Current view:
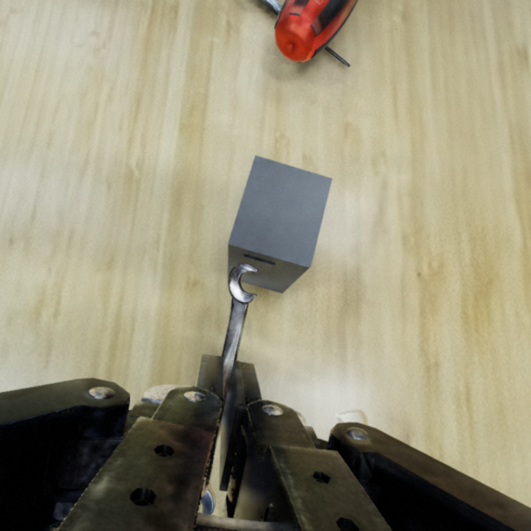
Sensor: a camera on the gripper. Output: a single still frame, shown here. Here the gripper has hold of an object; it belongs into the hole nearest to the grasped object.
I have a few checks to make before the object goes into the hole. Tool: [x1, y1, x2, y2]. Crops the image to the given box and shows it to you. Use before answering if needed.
[170, 210, 320, 360]
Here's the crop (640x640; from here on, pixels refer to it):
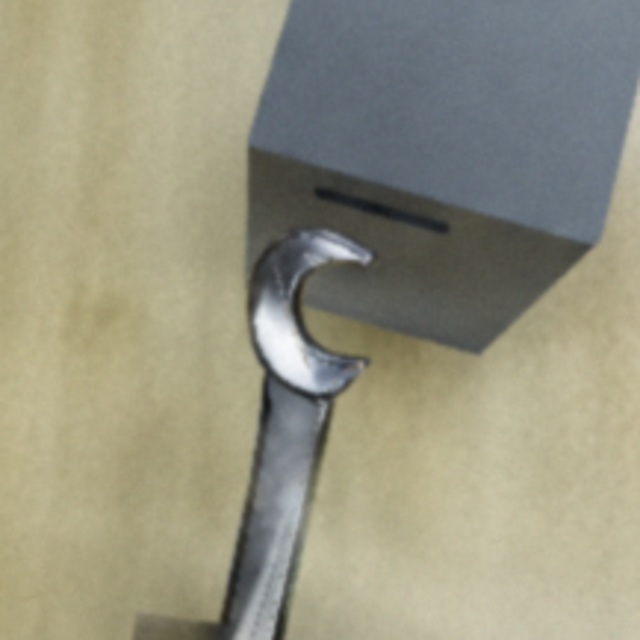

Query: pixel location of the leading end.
x=332, y=229

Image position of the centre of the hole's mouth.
x=382, y=210

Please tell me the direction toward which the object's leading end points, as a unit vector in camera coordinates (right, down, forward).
[0.21, -0.98, -0.01]

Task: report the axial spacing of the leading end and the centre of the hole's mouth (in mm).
3.5

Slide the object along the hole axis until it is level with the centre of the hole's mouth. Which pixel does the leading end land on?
x=344, y=188

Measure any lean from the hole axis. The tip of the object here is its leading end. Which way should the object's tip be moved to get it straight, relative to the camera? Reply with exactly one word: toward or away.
away

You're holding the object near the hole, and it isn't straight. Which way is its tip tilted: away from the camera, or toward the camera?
toward

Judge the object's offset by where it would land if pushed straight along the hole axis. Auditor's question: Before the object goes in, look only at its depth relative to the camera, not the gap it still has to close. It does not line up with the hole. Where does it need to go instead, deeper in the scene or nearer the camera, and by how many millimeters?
Deeper in the scene, 3.4 mm

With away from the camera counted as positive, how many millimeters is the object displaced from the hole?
-3.4 mm

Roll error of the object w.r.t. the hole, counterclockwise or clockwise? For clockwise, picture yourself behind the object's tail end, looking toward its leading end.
counterclockwise

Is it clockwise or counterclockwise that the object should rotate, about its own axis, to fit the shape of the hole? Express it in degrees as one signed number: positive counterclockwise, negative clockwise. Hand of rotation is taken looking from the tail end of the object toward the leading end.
-9

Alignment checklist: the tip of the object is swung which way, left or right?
left
